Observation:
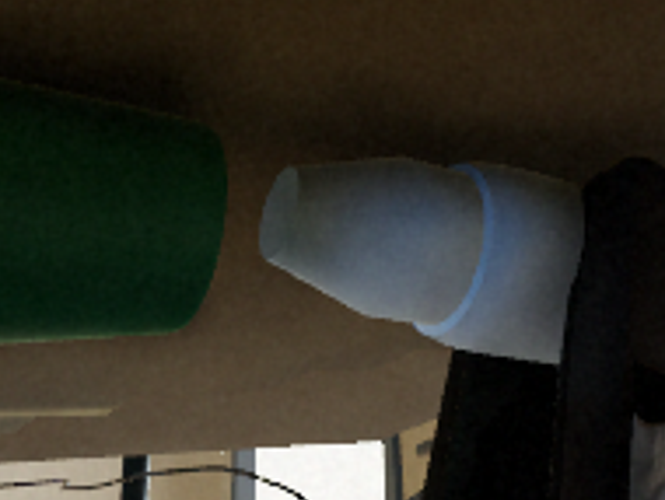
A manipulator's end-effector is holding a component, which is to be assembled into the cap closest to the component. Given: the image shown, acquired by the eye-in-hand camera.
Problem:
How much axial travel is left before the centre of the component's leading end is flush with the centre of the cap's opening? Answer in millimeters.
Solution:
8.2 mm
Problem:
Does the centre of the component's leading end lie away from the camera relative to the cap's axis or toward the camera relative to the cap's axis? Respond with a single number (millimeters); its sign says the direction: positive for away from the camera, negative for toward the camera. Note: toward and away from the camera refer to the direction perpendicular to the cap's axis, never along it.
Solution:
2.4
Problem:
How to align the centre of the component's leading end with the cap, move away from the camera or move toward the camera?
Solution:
toward
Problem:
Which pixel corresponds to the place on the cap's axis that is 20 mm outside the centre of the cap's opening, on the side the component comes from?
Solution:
(410, 242)
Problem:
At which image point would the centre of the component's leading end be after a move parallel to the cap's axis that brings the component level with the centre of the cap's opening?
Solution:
(181, 203)
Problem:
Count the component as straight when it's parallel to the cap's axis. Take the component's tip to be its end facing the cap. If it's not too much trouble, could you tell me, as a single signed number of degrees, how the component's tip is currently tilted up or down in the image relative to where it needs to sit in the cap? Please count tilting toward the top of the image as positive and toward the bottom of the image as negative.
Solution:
+6°
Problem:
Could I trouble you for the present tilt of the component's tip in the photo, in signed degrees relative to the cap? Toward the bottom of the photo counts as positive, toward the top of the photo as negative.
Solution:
-6°
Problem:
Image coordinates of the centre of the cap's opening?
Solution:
(187, 225)
